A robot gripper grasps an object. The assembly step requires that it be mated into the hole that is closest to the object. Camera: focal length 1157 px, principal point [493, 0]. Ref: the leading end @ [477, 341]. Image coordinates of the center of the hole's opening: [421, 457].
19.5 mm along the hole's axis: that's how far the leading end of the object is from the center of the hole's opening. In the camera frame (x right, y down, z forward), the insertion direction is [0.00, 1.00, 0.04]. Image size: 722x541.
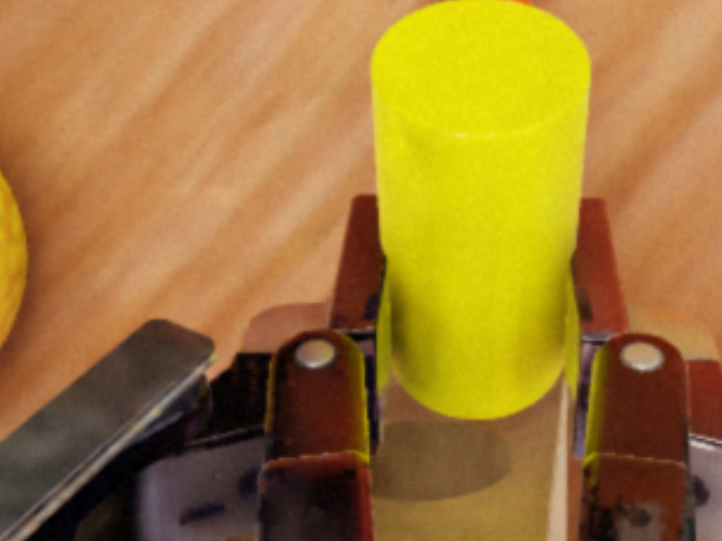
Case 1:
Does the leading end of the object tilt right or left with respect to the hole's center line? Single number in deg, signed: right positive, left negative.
0
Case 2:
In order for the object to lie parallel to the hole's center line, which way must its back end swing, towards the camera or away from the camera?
away
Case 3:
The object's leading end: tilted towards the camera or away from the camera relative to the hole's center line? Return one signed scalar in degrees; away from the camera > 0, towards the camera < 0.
34
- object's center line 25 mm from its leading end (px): [478, 237]
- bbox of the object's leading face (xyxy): [387, 271, 567, 421]
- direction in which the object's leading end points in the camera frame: [-0.02, 0.81, 0.59]
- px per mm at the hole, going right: 6.0
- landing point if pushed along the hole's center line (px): [476, 458]
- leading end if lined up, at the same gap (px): [421, 341]
